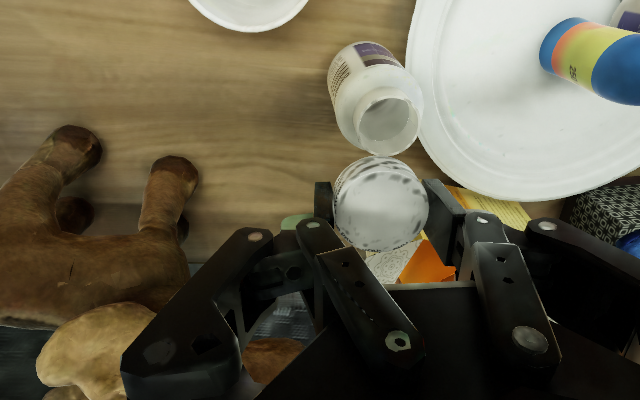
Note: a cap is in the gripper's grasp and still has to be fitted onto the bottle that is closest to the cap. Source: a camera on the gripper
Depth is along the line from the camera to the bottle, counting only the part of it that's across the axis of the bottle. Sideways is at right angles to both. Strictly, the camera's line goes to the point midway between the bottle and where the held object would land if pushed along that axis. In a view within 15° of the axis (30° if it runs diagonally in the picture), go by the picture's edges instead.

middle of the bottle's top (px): (388, 127)
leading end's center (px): (375, 195)
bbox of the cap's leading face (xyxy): [332, 154, 418, 232]
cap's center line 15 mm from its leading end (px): (380, 210)
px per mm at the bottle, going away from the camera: 1.9
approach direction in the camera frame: [-0.06, -0.55, 0.83]
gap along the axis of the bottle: 2.72 cm
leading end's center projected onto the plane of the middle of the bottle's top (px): (365, 166)
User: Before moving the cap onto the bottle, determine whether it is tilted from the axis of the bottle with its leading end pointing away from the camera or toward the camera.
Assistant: away
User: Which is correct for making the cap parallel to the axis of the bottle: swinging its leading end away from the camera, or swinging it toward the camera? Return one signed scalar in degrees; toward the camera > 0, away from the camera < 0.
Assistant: 9
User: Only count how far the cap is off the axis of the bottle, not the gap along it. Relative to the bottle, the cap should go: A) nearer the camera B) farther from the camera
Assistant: A
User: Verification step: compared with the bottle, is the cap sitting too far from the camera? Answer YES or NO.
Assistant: YES
